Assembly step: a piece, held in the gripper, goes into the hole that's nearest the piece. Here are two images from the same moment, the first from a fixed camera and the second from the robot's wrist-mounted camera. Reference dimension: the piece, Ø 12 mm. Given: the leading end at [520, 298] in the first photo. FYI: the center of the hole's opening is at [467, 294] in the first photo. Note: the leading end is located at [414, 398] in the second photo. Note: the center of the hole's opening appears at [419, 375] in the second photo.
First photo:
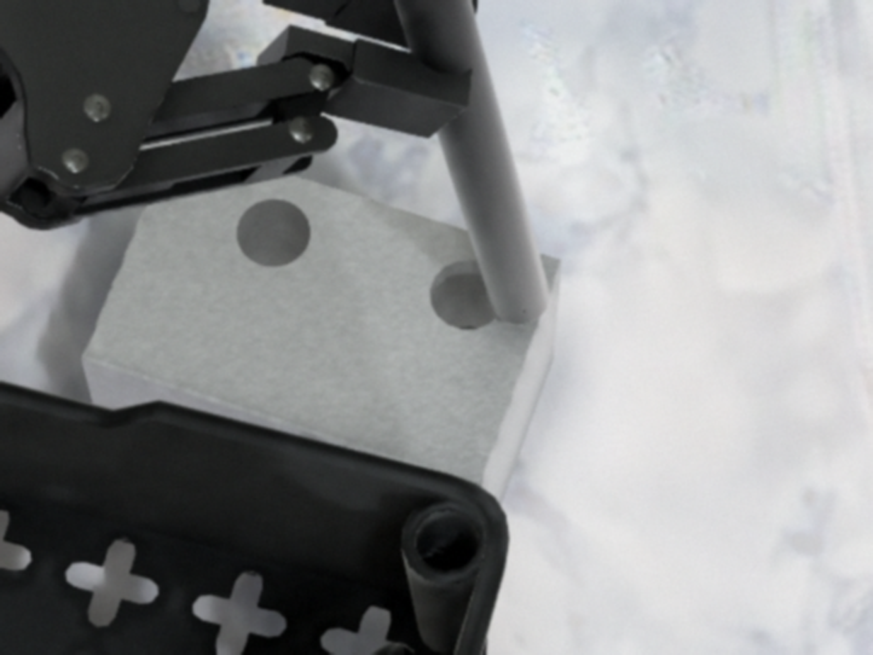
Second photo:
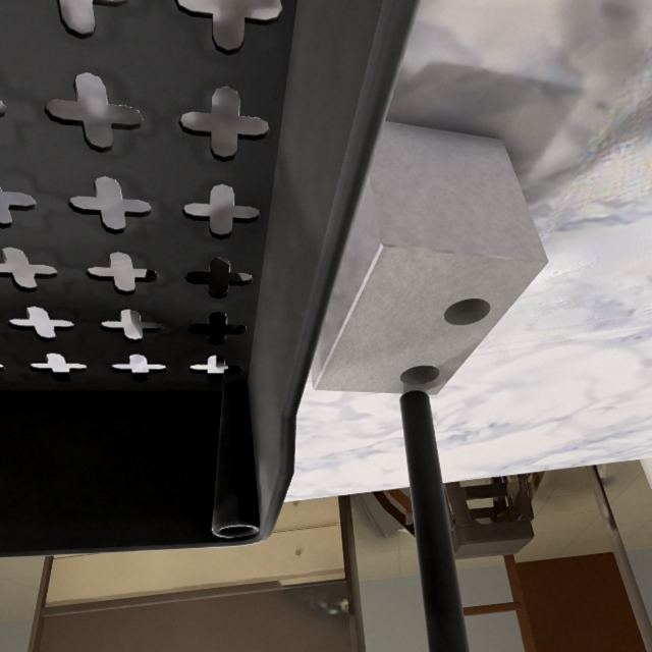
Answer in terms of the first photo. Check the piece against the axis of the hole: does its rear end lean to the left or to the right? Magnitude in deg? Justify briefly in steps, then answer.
Leading end at [520, 298]
50 mm back along its center line: [494, 211]
If it were straight, that would be at [526, 197]
The difference has a component of 31.3 px to the left
At about 5.2 px/mm, that's 31.3 / 5.2 = 6.0 mm
Its rear end leans asin(6.0 / 50) = 7° that way, so its leading end points to the right
Final answer: 7 deg left

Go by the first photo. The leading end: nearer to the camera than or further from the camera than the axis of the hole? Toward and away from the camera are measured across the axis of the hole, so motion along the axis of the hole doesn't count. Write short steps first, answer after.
The first photo: leading end at [520, 298], hole at [467, 294]
The second photo: leading end at [414, 398], hole at [419, 375]
Let g be the gap along the axis, d the offset away from the first photo's camera, and s the offset to the right in the first photo
s ≈ 11.0 mm
In the first photo it looks -0.5 mm out along the axis: 0.39 g + 0.92 d - 0.02 s = -0.5
In the second photo it looks 8.5 mm out along the axis: 0.89 g + 0.08 d + 0.46 s = 8.5
Solving: g = 4.0 mm, d = -2.0 mm
Final answer: nearer

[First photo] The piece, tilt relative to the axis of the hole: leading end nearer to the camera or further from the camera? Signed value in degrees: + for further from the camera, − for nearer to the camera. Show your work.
If it were straight, the piece would be seen about 23° from end-on
It's seen about 20° from end-on
Its rear end leans 23 - 20 = 3° nearer to the camera, so its leading end points further from the camera
Final answer: +3
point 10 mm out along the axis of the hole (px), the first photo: [468, 275]
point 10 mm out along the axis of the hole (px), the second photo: [424, 398]
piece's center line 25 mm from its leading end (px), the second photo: [421, 454]
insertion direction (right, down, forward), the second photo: [-0.08, -0.83, 0.55]
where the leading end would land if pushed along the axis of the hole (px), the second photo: [412, 388]
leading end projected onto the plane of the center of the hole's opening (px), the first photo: [520, 306]
